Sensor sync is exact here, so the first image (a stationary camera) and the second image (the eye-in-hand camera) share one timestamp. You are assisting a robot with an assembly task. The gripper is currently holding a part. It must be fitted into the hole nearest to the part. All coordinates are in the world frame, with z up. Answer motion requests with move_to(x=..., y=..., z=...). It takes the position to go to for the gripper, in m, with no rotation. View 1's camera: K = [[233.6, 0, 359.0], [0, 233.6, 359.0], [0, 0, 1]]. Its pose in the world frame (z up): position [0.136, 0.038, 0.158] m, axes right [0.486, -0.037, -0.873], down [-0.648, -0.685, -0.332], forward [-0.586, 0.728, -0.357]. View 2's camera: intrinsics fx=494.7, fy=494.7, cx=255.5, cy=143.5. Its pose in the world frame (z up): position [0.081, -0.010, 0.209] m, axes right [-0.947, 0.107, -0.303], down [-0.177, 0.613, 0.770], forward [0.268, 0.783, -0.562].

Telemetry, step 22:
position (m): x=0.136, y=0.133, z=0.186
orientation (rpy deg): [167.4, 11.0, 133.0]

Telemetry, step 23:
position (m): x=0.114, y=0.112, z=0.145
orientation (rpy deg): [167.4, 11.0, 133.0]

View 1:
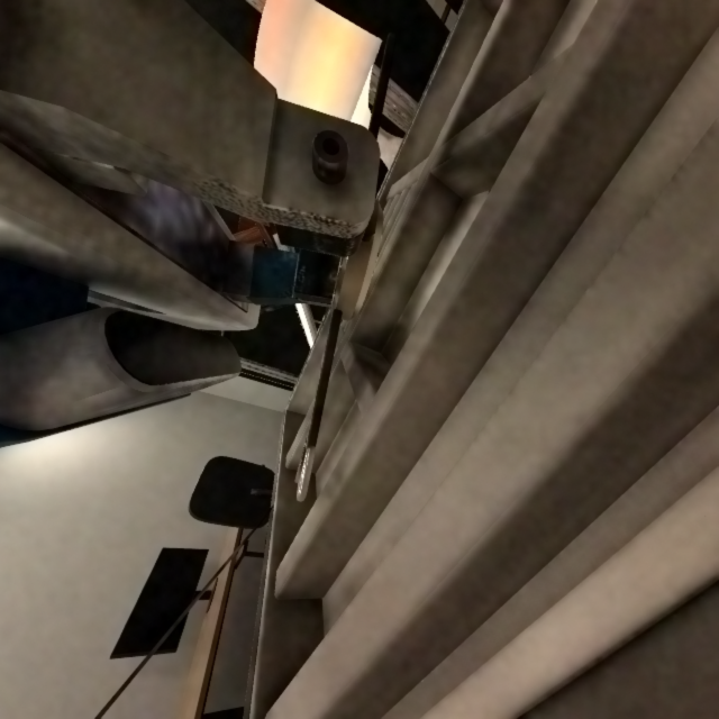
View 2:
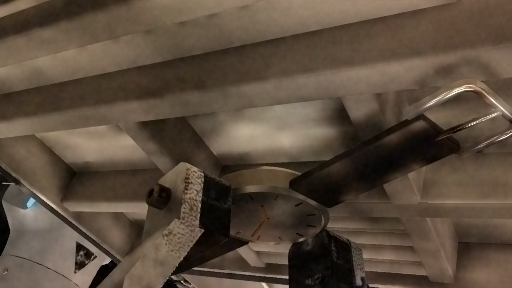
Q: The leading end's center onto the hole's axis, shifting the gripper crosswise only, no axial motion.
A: move_to(x=0.120, y=0.112, z=0.145)
